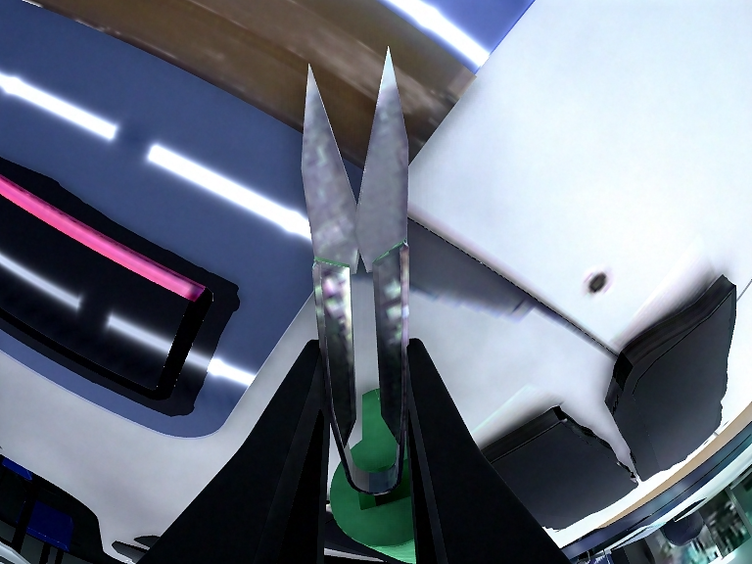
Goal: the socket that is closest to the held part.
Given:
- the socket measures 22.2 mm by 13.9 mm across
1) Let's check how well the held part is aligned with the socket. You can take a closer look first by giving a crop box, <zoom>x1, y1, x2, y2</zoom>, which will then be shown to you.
<zoom>160, 224, 500, 564</zoom>
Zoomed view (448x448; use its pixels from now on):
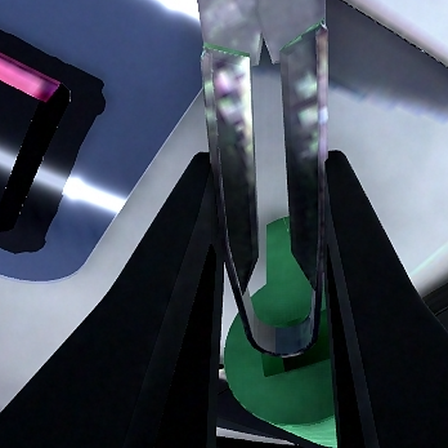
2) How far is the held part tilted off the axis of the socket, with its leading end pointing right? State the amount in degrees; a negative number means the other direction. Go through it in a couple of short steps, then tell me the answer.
Leading end at [283, 344]
50 mm back along its center line: [273, 161]
If it were straight, that would be at [156, 228]
The difference has a component of 98.1 px right
At about 5.6 px/mm, that's 98.1 / 5.6 = 17.5 mm
Its tail end leans asin(17.5 / 50) = 20° that way, so its leading end points left
Answer: -20
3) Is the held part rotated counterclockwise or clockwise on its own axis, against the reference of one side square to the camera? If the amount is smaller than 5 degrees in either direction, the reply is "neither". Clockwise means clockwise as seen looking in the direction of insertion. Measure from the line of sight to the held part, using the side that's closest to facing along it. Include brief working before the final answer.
Across its leading end, its midline runs from [265, 344] to [302, 343]
Square to the camera, that would run from [265, 345] to [302, 343]
So it's rolled about 2° clockwise
Answer: neither
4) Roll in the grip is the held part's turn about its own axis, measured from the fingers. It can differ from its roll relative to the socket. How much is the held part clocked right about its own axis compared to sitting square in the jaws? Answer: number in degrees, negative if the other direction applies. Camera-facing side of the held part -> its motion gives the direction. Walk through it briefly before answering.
Across its leading end, its midline runs from [265, 344] to [302, 343]
Square in the fingers, that would run from [265, 344] to [302, 344]
So it's rolled about 1° right
Answer: +1
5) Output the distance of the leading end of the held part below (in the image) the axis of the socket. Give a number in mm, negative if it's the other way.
+5.0
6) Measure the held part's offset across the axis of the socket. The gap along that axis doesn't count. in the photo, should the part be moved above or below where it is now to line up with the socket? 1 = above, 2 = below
1
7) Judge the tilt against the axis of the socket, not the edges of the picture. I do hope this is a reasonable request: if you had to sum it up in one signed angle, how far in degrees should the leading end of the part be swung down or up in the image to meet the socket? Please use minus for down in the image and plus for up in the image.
+15°
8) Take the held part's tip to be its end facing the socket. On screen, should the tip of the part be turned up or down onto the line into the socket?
up
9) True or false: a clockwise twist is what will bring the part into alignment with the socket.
False
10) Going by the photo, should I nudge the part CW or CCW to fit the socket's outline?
Nudge it 5° CCW.
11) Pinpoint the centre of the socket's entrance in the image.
[300, 342]
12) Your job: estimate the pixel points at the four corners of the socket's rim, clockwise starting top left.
[258, 331], [336, 305], [348, 352], [264, 377]
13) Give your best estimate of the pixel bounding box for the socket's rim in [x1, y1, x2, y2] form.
[258, 305, 348, 377]
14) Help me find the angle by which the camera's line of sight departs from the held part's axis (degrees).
37 degrees
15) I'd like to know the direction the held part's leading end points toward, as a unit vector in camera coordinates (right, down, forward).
[0.03, 0.93, 0.37]
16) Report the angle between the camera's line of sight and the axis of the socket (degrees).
30 degrees
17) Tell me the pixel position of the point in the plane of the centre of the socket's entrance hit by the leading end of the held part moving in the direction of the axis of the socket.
[302, 359]
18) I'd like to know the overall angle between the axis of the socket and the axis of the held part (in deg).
26 degrees
